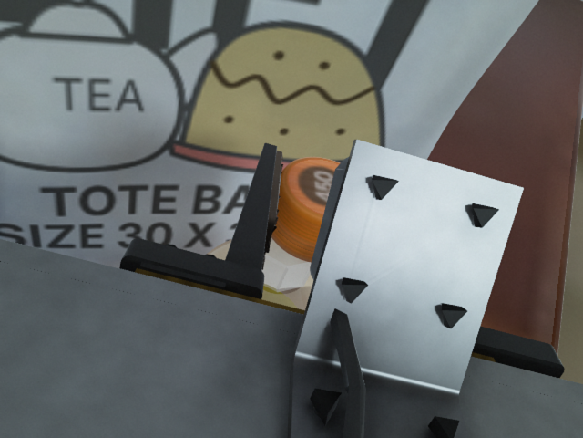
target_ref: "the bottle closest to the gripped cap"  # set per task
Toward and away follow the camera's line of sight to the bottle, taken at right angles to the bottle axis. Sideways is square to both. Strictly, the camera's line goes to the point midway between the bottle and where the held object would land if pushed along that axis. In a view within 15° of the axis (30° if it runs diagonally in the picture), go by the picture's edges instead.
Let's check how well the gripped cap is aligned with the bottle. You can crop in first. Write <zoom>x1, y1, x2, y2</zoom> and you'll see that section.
<zoom>220, 160, 390, 330</zoom>
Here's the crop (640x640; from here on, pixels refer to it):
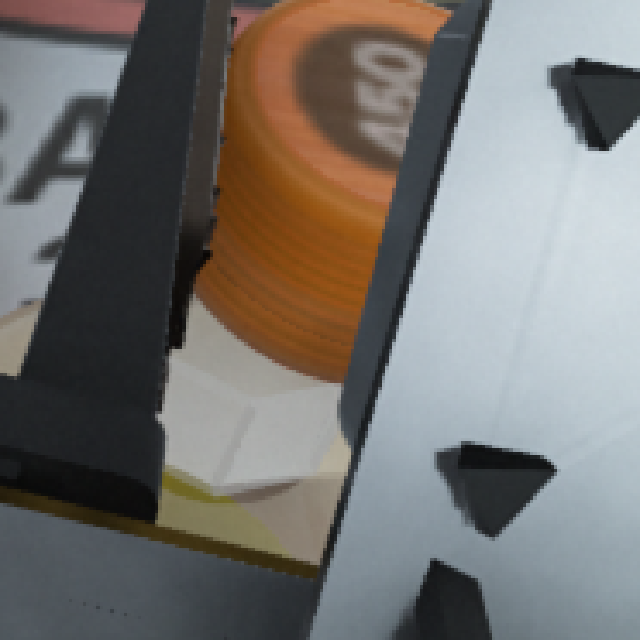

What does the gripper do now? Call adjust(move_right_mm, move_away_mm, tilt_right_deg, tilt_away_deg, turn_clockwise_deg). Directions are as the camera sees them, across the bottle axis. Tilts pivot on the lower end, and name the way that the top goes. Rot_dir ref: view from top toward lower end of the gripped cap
adjust(-5.4, -2.7, 1, -6, 0)

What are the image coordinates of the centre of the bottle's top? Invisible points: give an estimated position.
(258, 288)

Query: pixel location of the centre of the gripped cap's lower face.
(341, 252)

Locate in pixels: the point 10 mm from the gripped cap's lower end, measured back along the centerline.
(374, 175)

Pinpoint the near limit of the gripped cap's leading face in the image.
(287, 372)

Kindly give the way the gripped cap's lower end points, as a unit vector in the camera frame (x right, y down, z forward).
[-0.27, 0.67, 0.69]

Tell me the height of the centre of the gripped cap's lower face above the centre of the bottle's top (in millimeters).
6.2

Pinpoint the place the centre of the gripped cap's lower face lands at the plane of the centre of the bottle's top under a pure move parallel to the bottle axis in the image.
(322, 291)
